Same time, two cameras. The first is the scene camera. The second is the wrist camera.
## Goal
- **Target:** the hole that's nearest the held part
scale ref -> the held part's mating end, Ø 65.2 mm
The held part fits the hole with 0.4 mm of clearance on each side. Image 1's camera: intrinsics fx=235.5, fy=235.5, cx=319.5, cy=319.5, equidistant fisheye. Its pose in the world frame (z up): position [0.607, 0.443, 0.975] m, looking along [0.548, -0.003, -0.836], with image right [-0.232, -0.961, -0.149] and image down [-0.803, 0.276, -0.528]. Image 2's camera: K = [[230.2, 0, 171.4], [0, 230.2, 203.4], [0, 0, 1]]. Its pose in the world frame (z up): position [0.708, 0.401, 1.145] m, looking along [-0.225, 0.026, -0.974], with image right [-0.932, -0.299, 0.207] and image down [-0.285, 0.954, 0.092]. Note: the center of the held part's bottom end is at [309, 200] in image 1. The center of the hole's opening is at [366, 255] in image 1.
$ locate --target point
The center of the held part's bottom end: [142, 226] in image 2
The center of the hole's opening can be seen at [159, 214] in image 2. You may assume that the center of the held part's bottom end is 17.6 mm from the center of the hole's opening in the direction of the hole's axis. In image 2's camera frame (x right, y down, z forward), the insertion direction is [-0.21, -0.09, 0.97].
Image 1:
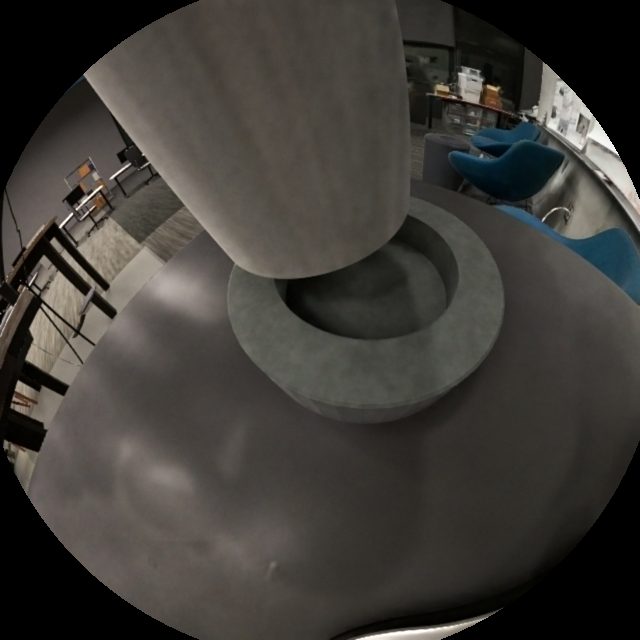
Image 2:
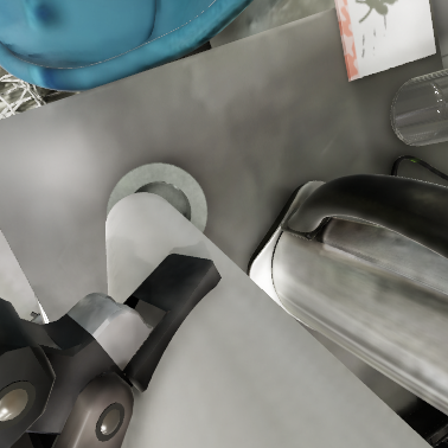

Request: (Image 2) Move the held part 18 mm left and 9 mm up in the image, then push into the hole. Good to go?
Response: No. That move goes the wrong way. Tilt the held part's rear end 4° left and 9° up in the image, pivoting on its leading end. Move the held part 18 mm right and 9 mm up in the image. Then slide it straight in.
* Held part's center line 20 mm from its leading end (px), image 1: [290, 150]
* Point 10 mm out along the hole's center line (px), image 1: [365, 232]
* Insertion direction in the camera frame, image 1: [0.15, 0.53, 0.84]
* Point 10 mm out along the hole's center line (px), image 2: [161, 215]
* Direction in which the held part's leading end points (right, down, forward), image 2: [-0.28, -0.25, 0.93]
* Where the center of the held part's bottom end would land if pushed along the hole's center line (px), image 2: [141, 223]
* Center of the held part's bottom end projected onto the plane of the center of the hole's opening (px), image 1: [318, 239]

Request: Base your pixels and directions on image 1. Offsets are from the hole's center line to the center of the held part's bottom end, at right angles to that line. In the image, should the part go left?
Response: No
